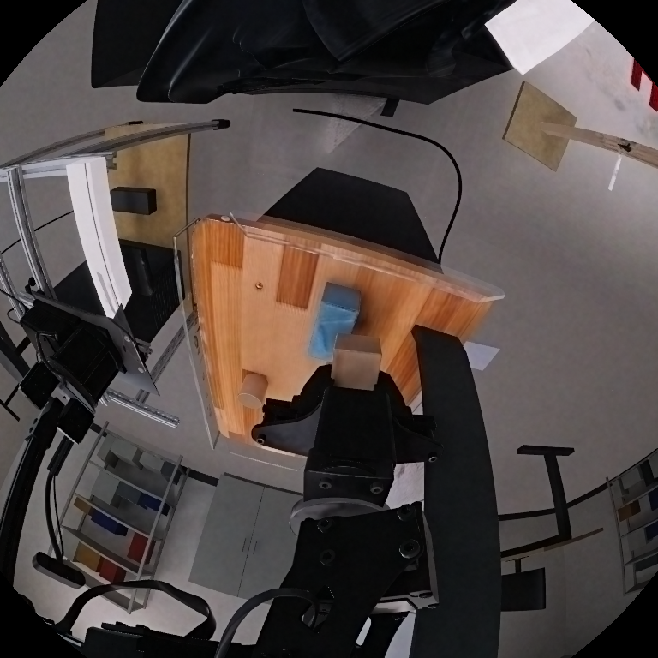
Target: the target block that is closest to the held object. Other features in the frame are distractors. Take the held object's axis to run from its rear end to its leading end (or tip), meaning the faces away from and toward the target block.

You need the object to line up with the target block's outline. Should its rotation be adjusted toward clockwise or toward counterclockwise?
It should be adjusted toward clockwise.

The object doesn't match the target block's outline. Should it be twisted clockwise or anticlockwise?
clockwise

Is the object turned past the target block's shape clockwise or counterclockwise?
counterclockwise

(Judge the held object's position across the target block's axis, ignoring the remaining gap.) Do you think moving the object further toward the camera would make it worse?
No

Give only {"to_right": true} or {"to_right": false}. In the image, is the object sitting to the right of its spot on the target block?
{"to_right": true}

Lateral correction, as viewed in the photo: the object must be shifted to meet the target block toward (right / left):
Left

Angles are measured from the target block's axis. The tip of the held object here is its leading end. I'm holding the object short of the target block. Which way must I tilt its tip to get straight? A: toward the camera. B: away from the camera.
A

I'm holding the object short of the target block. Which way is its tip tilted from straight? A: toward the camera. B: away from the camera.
B

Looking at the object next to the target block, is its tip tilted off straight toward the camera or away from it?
Its tip is tilted off away from the camera.
